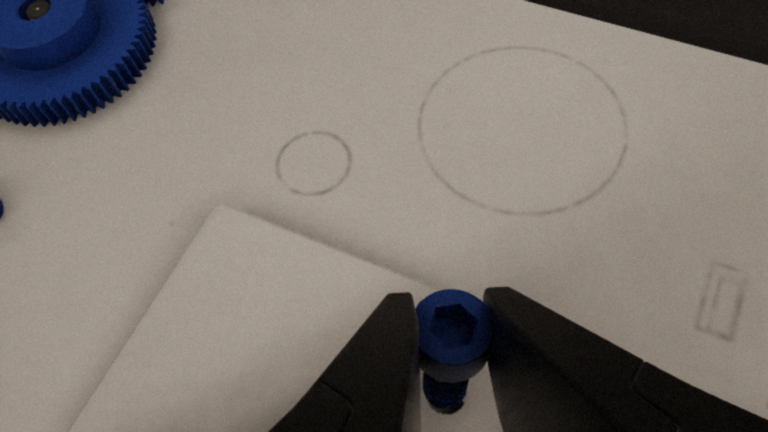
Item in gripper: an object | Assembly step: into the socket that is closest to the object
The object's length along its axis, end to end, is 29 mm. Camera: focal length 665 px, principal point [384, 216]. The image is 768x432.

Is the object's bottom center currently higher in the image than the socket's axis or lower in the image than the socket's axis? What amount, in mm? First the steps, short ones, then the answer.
Bottom at [444, 387], socket at [446, 393]
Gap along the axis ≈ 22.2 mm
Pushed straight in, it lands at [443, 413]
Its miss has a component of 19.4 px toward the bottom of the picture
Scale that way ≈ 4.55 px/mm
Offset = 19.4 / 4.55 = 4.3 mm
Answer: 4.3 mm lower
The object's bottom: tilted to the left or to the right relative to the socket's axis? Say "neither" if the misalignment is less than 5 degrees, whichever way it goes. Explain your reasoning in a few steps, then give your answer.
Bottom at [444, 387]
20 mm back along its center line: [449, 346]
If it were straight, that would be at [444, 356]
The difference has a component of 5.6 px to the right
At about 6.04 px/mm, that's 5.6 / 6.04 = 0.9 mm
Its back end leans asin(0.9 / 20) = 3° that way, so its bottom points to the left
Answer: neither
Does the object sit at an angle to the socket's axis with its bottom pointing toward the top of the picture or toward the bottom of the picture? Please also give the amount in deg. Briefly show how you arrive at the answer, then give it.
Bottom at [444, 387]
20 mm back along its center line: [449, 346]
If it were straight, that would be at [444, 356]
The difference has a component of 10.8 px toward the top of the picture
At about 5.87 px/mm, that's 10.8 / 5.87 = 1.8 mm
Its back end leans asin(1.8 / 20) = 5° that way, so its bottom points toward the bottom of the picture
Answer: 5 degrees down
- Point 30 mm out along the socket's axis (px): [446, 353]
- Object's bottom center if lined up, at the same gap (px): [446, 365]
